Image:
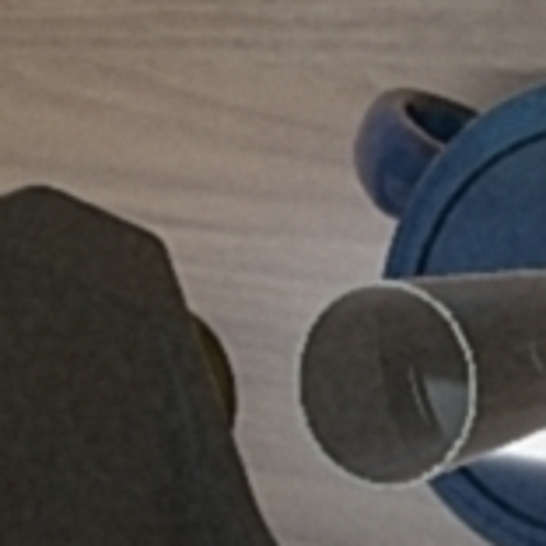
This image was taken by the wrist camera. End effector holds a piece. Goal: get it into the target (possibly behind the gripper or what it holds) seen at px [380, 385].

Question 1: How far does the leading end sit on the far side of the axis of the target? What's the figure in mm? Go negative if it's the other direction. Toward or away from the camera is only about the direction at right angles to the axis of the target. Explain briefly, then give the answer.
Leading end at [163, 394], target at [380, 385]
Gap along the axis ≈ 17.4 mm
Pushed straight in, it lands at [280, 374]
Its miss has a component of 96.3 px farther from the camera
Scale that way ≈ 9.11 px/mm
Offset = 96.3 / 9.11 = 10.6 mm
So: 10.6
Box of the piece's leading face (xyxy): [94, 299, 240, 487]
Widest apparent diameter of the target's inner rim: 199 px
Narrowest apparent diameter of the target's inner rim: 170 px
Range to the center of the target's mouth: 10.5 cm
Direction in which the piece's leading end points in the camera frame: [0.75, -0.04, 0.66]
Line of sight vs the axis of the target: 30°
